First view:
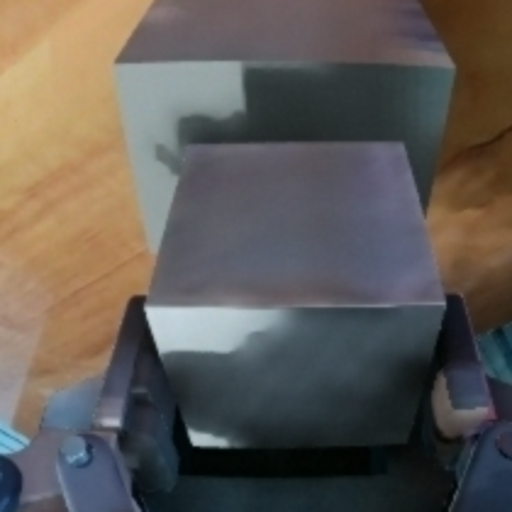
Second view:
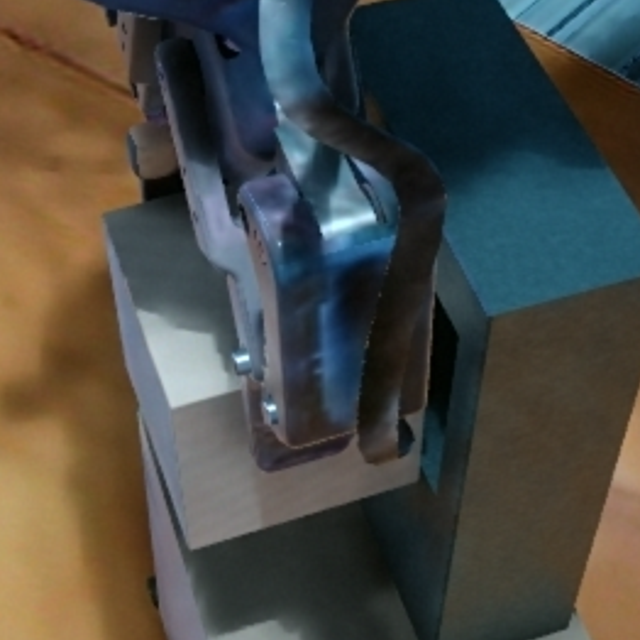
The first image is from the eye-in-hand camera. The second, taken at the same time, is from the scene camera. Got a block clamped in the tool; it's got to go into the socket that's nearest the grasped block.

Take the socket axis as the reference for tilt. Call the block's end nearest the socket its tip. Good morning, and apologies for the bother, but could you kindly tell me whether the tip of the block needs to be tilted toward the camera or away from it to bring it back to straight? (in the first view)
Away
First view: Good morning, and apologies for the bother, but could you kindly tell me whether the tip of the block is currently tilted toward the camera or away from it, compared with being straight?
Toward
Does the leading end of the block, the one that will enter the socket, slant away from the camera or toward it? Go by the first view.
toward
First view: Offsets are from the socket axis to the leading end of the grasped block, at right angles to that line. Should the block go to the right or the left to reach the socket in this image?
The left
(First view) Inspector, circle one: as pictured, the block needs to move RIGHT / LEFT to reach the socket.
Left
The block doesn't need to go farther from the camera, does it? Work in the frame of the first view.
No, it doesn't.
